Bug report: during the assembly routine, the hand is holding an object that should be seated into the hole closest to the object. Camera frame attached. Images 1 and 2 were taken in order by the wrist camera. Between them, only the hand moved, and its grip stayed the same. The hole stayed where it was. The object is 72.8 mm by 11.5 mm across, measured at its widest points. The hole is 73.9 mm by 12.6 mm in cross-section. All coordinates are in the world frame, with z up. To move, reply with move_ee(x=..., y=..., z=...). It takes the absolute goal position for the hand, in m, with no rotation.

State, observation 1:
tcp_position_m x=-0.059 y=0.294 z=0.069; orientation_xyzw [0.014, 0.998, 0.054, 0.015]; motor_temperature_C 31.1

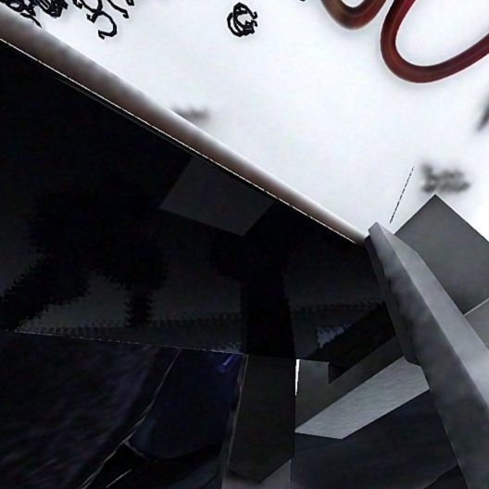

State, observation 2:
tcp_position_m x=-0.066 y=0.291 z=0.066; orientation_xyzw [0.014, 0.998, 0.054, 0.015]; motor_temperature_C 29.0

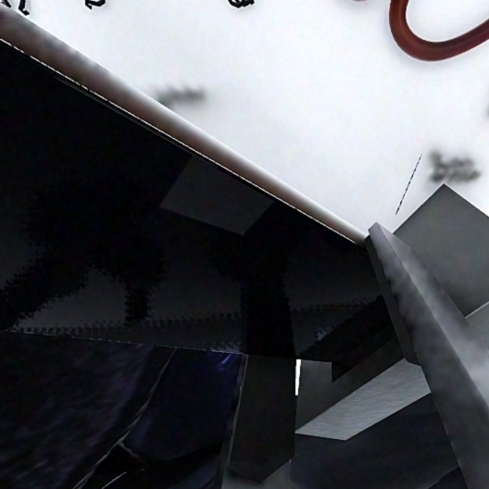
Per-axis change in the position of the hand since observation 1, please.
x=-0.007 y=-0.003 z=-0.003

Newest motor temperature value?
29.0 C
